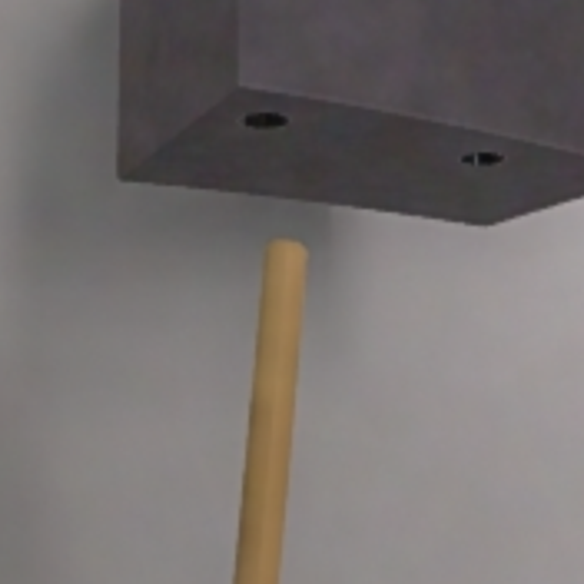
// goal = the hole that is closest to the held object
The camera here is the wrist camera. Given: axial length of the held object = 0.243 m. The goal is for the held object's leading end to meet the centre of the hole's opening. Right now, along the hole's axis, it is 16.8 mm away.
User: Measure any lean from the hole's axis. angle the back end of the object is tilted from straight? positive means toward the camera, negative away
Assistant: -11°
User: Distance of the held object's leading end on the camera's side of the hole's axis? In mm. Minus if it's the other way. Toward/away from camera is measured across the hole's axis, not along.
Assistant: 7.0
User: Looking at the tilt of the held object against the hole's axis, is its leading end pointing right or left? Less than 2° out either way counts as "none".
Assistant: Right
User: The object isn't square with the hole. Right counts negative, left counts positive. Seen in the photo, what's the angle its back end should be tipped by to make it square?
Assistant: -5°
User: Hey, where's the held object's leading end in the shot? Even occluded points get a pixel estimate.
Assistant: (286, 240)
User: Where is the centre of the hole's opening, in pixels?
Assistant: (264, 120)
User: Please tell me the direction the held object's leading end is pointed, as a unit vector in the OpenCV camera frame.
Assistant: [0.08, -0.97, -0.24]
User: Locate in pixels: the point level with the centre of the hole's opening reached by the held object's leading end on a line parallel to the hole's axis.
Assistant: (284, 101)
